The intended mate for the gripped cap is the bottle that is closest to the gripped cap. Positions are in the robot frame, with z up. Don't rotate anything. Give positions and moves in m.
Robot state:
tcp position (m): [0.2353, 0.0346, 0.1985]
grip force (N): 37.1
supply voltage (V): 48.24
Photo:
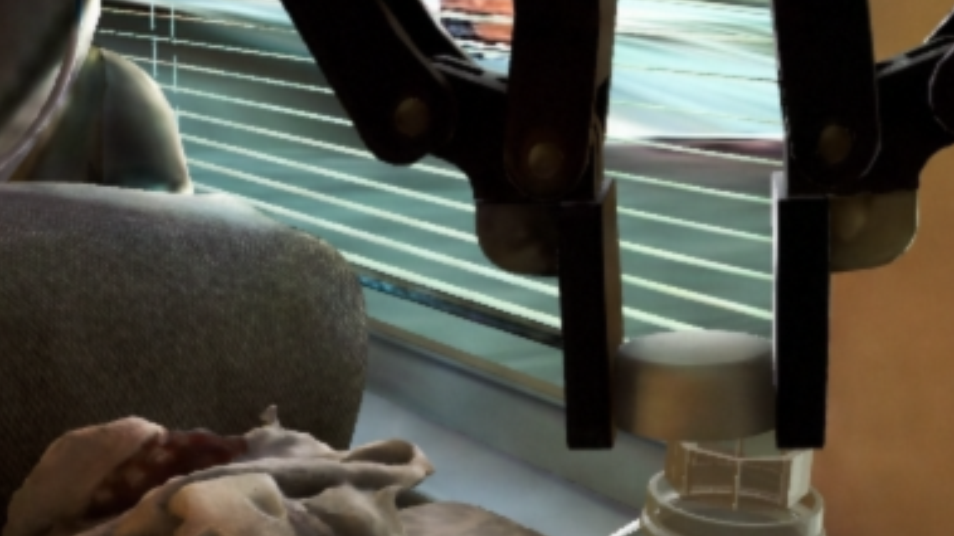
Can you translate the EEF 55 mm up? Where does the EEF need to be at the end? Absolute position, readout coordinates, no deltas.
[0.2353, 0.0346, 0.2535]
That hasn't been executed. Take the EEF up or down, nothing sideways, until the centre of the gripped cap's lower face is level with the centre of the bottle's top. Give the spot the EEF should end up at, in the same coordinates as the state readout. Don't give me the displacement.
[0.2353, 0.0346, 0.1968]
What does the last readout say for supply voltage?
48.24 V
